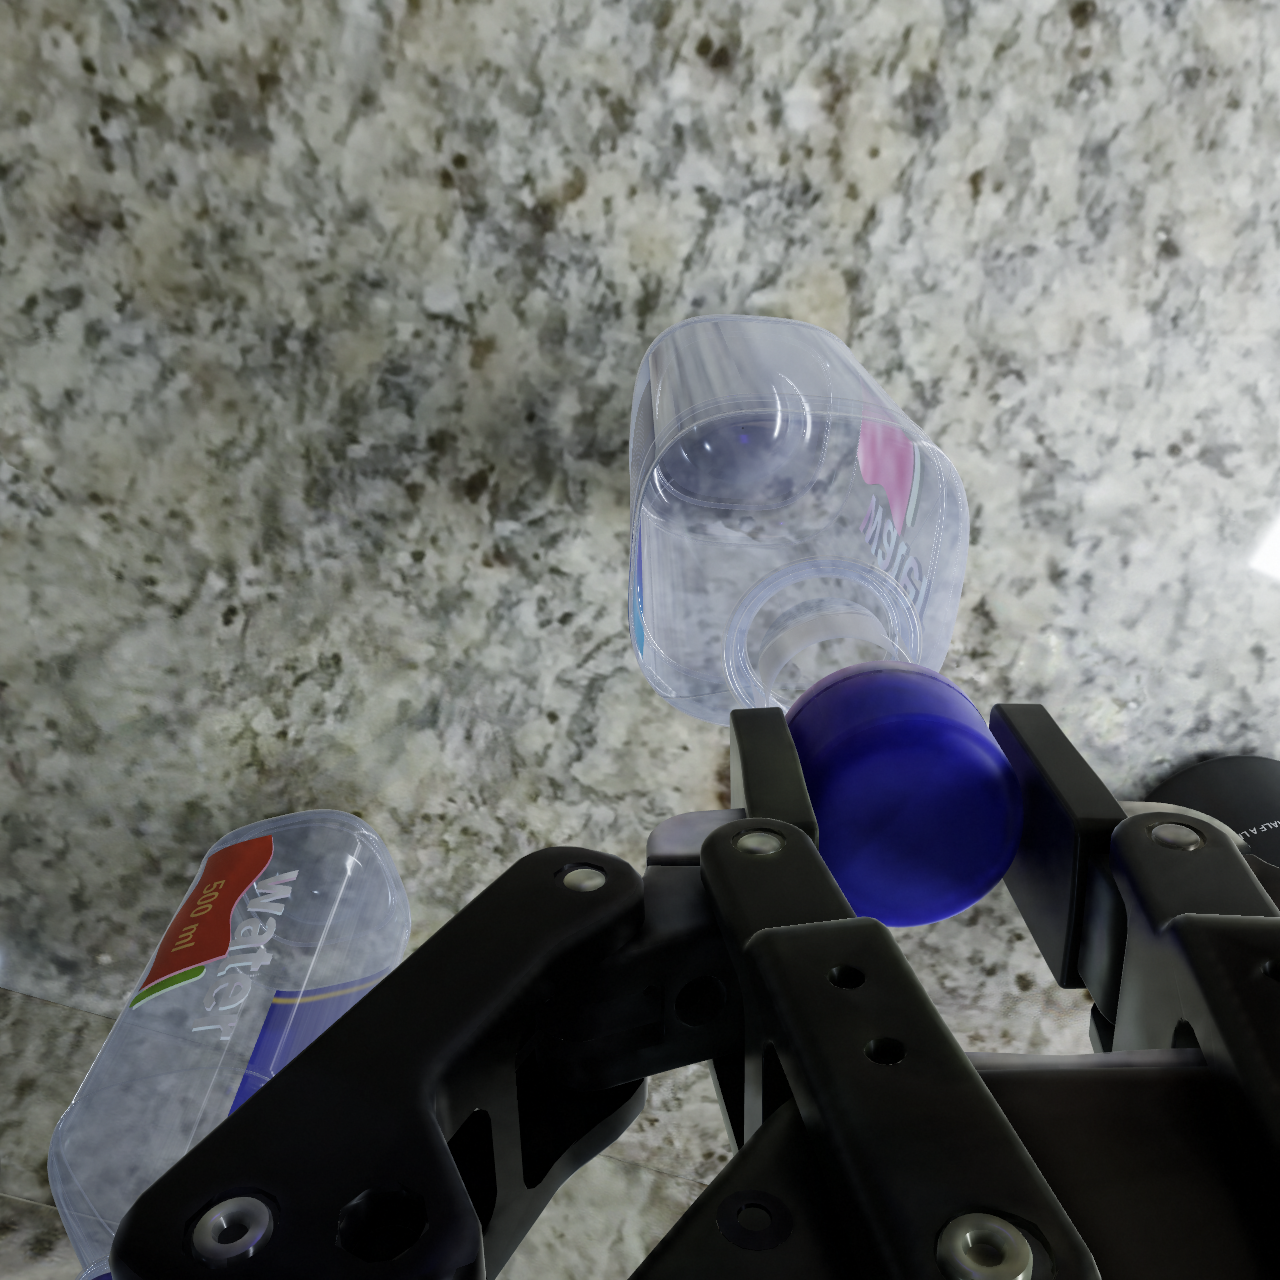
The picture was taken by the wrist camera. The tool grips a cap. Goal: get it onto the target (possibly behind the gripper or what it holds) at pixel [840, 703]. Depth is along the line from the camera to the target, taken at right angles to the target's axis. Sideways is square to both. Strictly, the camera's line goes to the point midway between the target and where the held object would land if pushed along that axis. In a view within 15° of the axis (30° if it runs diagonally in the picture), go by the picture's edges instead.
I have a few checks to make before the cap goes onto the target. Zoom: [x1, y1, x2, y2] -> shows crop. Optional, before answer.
[710, 550, 1070, 910]
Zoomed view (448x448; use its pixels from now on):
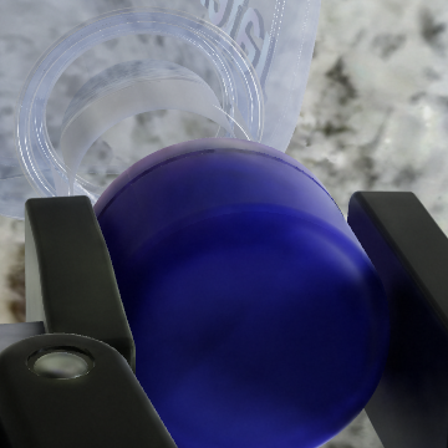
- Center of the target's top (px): (162, 190)
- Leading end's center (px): (210, 262)
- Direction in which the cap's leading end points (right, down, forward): [0.01, -0.32, 0.95]
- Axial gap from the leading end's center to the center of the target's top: 13.3 mm
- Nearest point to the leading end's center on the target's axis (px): (181, 243)
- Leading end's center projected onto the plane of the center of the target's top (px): (188, 208)
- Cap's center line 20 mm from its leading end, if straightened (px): (249, 360)
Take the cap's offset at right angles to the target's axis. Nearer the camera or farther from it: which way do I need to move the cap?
Nearer the camera.
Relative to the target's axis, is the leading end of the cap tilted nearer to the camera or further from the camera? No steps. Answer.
Further
